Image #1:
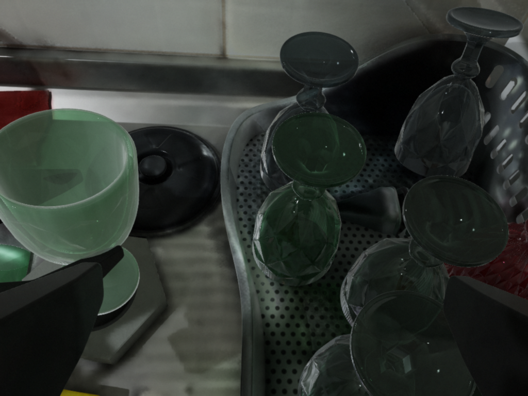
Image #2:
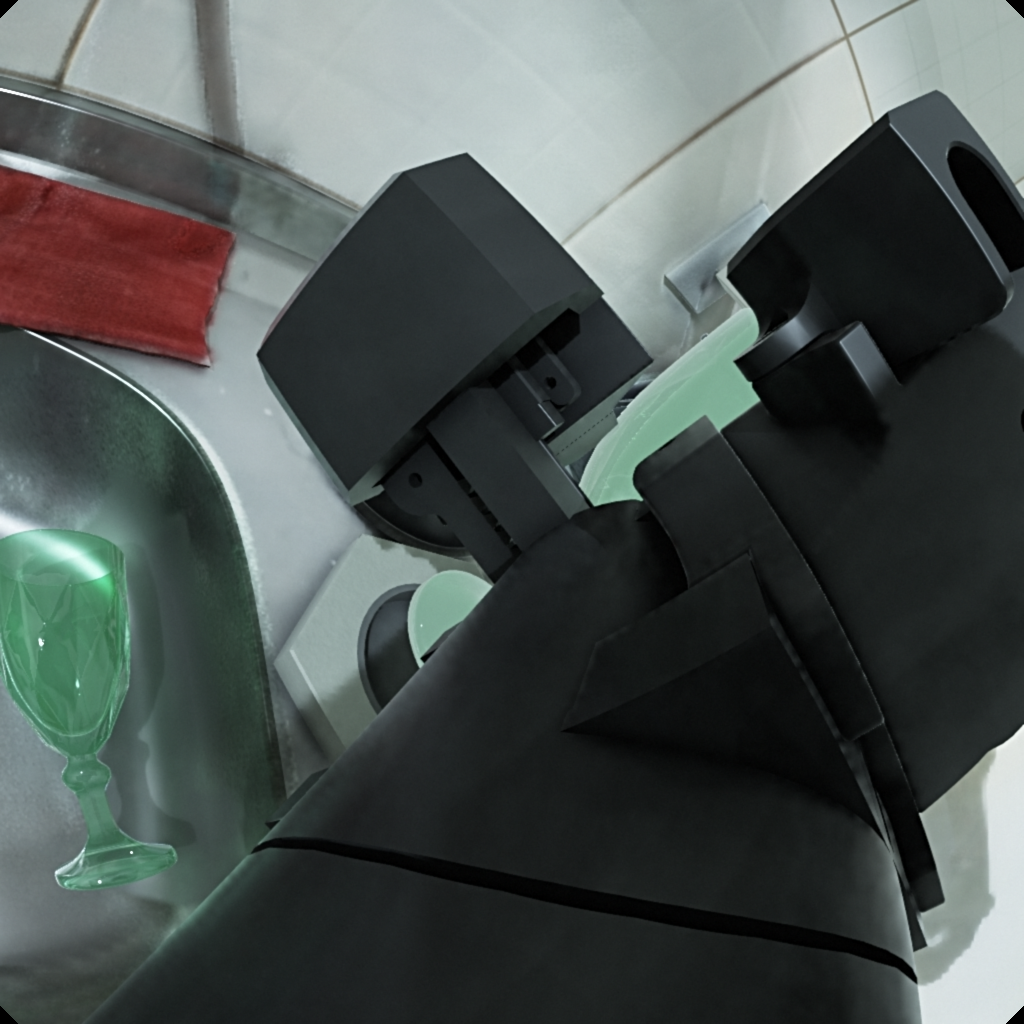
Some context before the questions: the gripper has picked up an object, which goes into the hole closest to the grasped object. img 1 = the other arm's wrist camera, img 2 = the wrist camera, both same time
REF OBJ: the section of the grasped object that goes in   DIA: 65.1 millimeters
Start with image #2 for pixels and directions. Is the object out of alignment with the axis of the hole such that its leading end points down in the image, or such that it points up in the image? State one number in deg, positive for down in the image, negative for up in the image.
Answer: 3
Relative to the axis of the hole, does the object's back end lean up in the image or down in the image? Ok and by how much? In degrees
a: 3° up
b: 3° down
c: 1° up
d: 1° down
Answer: a
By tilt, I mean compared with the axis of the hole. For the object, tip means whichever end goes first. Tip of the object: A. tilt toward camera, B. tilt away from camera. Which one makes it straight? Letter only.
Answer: B
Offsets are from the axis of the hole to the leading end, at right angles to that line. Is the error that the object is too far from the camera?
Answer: Yes
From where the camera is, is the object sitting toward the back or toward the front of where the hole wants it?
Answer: back
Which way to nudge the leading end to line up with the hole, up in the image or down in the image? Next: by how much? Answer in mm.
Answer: down, 1 mm
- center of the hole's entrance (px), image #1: [93, 289]
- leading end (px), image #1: [99, 278]
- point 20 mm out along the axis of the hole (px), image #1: [86, 280]
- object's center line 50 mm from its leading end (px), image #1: [89, 248]
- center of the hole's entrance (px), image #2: [438, 667]
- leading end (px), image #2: [472, 647]
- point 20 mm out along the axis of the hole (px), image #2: [470, 652]
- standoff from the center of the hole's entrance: 14 mm
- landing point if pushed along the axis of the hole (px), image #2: [451, 657]
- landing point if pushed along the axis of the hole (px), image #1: [103, 284]
